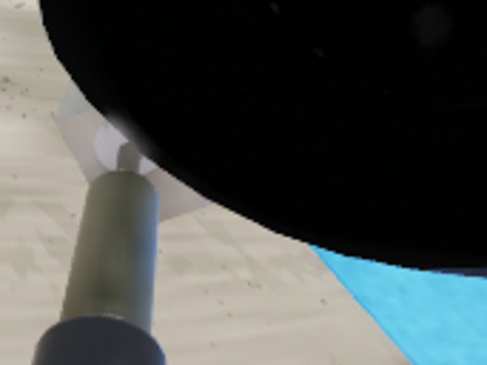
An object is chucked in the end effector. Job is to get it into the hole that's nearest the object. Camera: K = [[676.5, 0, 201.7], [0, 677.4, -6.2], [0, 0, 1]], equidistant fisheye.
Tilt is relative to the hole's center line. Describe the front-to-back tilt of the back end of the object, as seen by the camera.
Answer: Leaning away from the camera

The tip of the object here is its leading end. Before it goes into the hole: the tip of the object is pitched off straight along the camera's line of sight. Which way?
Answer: Toward the lens

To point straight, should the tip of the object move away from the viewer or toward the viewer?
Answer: away
